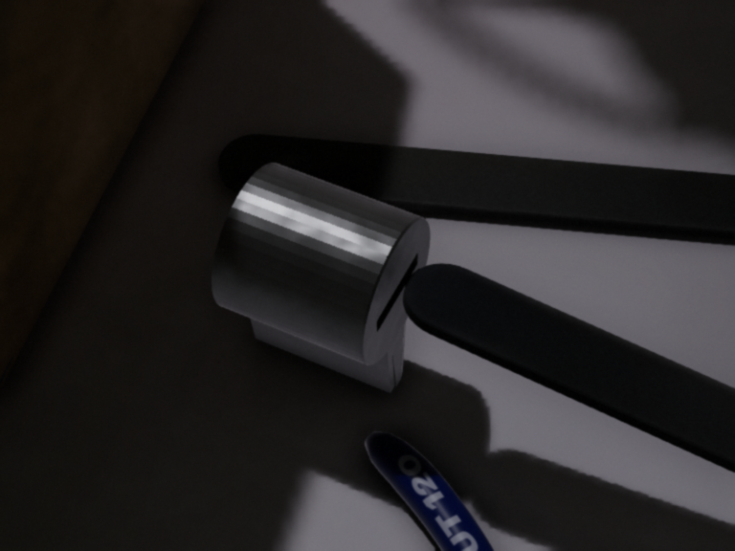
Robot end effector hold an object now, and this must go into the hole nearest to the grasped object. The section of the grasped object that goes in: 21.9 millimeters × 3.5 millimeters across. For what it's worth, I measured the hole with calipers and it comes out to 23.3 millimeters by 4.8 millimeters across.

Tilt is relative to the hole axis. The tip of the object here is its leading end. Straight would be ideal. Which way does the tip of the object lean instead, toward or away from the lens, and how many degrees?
Toward the lens, 7°
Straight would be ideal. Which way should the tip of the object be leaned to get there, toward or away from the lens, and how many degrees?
Away from the lens, 7°
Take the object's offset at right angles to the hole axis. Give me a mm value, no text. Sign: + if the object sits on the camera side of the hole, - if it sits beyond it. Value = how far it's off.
8.1
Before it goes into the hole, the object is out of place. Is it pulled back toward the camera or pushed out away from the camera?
Pulled back
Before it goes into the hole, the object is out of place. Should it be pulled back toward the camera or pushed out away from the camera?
Pushed out
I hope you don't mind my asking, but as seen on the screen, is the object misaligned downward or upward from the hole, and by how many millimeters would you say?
Upward, 3.1 mm
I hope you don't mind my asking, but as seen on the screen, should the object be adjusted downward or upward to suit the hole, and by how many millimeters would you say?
Downward, 3.1 mm
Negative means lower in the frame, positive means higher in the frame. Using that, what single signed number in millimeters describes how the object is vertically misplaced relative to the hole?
+3.1 mm
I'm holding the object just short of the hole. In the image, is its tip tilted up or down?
Up
